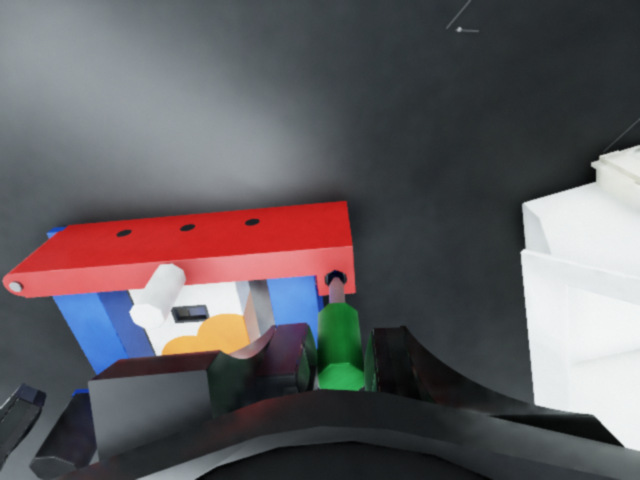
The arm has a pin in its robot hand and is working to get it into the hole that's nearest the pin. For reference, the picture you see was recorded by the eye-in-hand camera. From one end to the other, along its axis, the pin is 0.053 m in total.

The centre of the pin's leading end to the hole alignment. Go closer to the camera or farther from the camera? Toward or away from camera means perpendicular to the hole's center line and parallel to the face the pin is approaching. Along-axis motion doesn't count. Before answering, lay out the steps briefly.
Leading end at (336, 279), hole at (335, 280)
Gap along the axis ≈ 2.0 mm
Pushed straight in, it lands at (336, 276)
Its miss has a component of 3.2 px closer to the camera
Scale that way ≈ 1.92 px/mm
Offset = 3.2 / 1.92 = 1.7 mm
=> farther

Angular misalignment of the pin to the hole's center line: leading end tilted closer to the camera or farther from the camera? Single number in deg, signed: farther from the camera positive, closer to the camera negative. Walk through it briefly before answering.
If it were straight, the pin would be seen about 37° from end-on
It's seen about 34° from end-on
Its rear end leans 37 - 34 = 3° closer to the camera, so its leading end points farther from the camera
=> 3
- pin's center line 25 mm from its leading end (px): (338, 319)
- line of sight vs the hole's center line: 37°
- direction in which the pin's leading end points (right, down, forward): [0.01, -0.47, 0.88]
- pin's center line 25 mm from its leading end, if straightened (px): (338, 321)
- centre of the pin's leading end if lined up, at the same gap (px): (335, 283)
